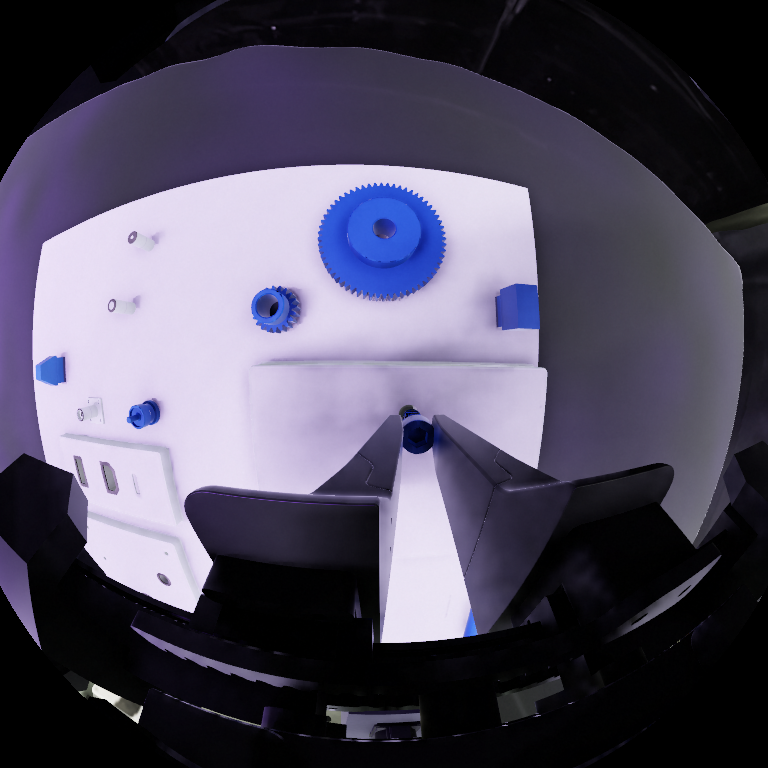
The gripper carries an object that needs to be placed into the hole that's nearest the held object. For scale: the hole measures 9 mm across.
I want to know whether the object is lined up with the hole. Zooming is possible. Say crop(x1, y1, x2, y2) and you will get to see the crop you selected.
crop(360, 380, 460, 480)
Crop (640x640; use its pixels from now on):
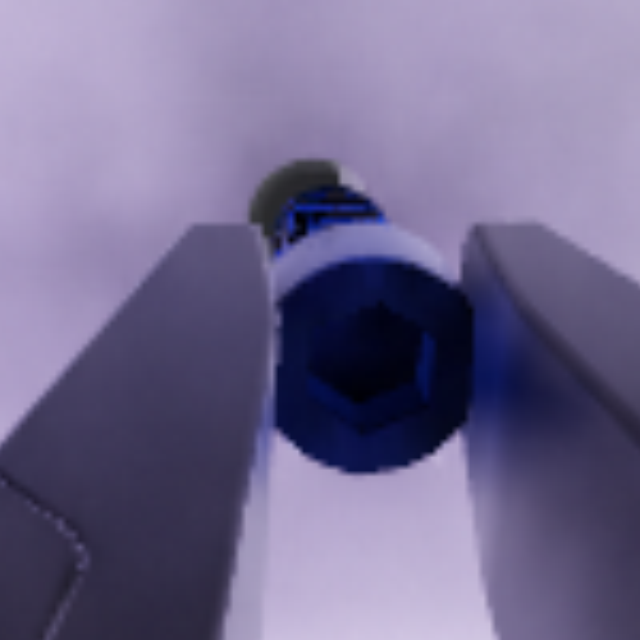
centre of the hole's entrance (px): (311, 221)
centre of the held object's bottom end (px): (330, 240)
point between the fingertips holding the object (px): (334, 307)
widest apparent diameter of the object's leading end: 119 px
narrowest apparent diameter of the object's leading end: 114 px
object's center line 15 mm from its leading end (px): (346, 301)
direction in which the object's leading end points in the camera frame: [0.02, -0.14, 0.99]
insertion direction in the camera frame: [-0.08, -0.11, 0.99]
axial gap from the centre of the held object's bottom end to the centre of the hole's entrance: 5.8 mm
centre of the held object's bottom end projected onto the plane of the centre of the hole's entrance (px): (316, 223)

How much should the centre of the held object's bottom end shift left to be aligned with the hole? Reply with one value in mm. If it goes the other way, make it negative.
0.4

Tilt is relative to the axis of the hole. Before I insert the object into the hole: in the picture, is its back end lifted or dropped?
Dropped

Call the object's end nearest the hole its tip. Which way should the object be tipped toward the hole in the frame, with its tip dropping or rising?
dropping

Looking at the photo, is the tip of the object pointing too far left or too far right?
It's pointing too far right.

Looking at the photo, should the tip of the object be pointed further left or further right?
It should be pointed further left.

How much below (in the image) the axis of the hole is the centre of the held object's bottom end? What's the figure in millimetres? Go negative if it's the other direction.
0.2

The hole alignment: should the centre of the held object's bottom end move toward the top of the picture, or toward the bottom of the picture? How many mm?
0.2 mm up
